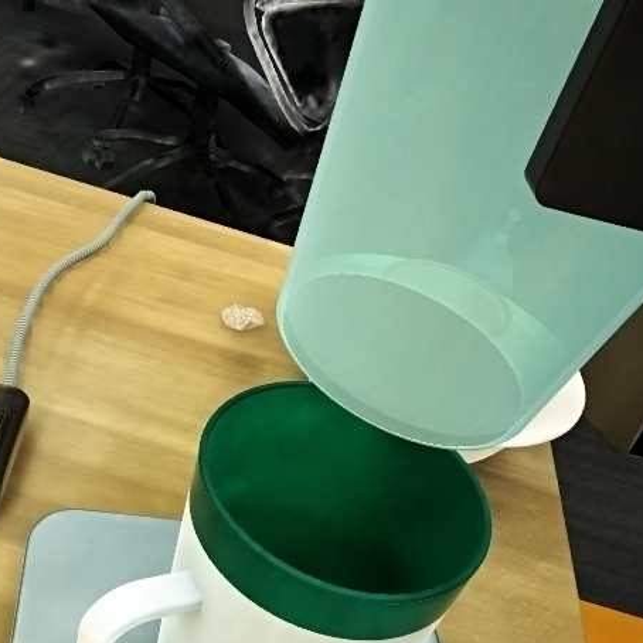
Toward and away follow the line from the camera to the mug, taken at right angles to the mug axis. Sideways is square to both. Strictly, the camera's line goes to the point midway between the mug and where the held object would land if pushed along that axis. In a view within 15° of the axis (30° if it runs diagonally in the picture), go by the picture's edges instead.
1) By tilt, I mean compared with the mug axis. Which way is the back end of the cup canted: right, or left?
It's canted right.
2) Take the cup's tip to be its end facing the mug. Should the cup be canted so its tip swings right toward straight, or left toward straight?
Right
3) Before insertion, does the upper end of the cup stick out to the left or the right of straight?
right
